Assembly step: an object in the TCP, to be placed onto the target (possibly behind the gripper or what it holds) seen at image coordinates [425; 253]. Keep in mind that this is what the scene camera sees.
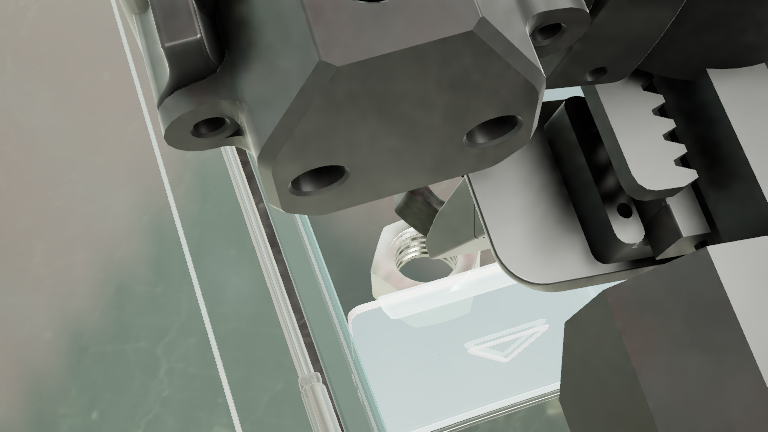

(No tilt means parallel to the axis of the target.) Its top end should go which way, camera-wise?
Away from the camera.

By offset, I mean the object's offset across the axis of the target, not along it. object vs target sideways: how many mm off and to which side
3 mm, right

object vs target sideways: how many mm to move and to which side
3 mm, left

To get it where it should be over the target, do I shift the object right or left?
left

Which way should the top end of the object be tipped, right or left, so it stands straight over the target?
It should be tipped left.

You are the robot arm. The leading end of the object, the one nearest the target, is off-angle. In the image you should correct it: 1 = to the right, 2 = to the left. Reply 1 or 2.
1

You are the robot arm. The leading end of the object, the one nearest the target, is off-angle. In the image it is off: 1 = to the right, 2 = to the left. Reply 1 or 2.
2

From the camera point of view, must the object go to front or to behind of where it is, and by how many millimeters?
To front, 2 mm

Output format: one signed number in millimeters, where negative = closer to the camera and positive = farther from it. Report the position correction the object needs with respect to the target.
-2
